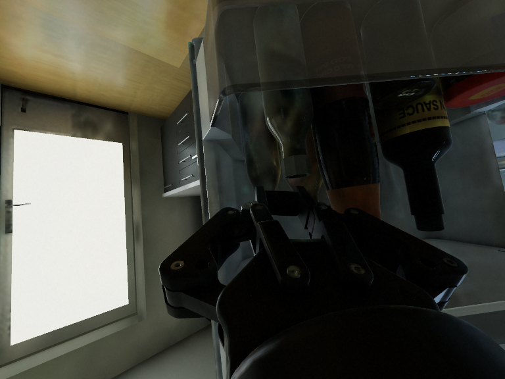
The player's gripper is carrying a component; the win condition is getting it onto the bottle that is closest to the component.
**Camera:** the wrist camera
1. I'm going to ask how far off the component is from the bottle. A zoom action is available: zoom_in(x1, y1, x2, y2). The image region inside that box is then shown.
zoom_in(240, 130, 360, 250)
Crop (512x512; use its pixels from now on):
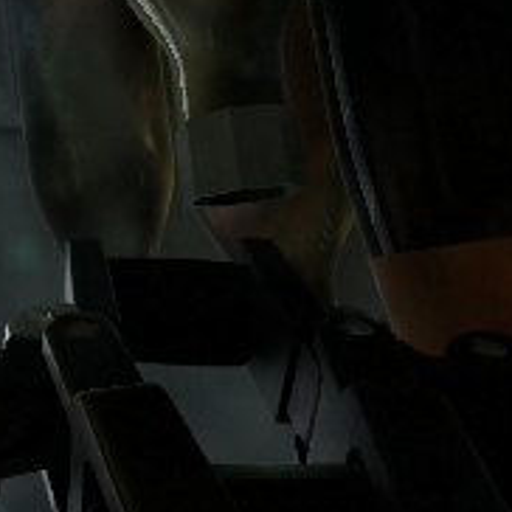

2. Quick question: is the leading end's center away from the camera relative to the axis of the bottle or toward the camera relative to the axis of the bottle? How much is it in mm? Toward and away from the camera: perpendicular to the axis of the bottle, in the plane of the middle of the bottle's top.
Hard to tell from this view: somewhere between 19.0 mm toward and 0.0 mm. I'd look again from closer, or from another side.

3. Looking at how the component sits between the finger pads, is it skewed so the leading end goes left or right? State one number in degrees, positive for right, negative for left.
2

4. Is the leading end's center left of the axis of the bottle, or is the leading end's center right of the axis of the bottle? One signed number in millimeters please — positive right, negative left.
-15.3

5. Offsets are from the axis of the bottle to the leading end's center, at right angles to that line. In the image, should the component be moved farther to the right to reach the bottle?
Yes

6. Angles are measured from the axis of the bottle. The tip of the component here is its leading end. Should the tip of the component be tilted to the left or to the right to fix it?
The tip should be tilted to the left.
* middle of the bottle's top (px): (244, 197)
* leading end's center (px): (177, 261)
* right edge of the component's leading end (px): (256, 264)
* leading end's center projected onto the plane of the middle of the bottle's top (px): (169, 202)
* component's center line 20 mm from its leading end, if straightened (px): (190, 360)
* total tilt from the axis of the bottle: 10°
